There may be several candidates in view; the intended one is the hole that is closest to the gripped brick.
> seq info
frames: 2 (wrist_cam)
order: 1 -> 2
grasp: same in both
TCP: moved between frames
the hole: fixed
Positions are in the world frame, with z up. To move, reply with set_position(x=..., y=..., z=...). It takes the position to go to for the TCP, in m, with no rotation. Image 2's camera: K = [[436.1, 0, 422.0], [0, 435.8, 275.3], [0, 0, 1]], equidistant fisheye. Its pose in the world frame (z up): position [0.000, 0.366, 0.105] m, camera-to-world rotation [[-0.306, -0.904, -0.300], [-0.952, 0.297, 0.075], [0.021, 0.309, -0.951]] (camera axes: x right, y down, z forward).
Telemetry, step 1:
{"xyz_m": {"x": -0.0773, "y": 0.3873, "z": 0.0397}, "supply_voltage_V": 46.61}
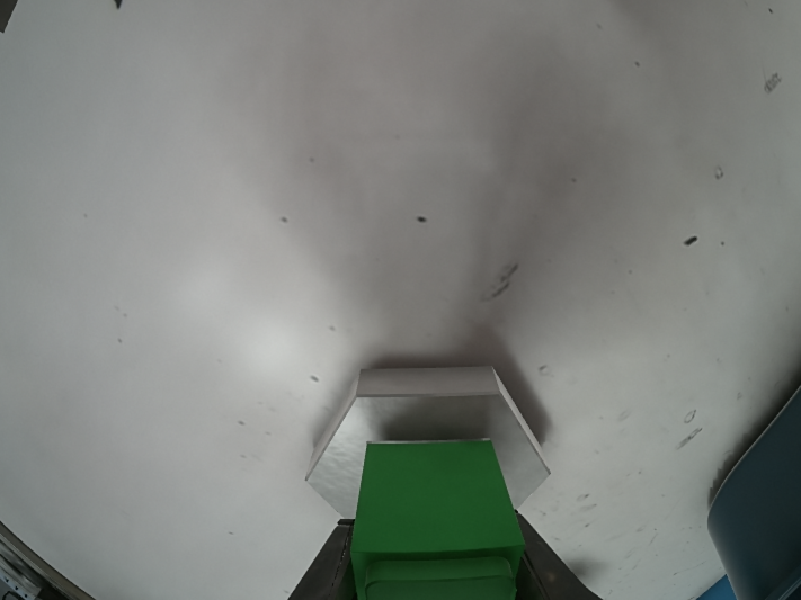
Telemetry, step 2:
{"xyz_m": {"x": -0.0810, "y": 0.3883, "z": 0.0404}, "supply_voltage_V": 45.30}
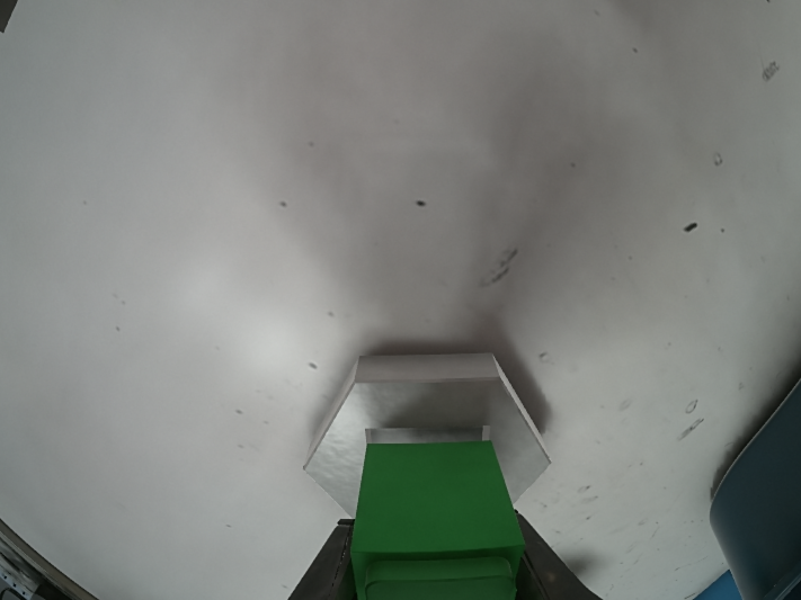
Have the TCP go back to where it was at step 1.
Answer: set_position(x=-0.0773, y=0.3873, z=0.0397)
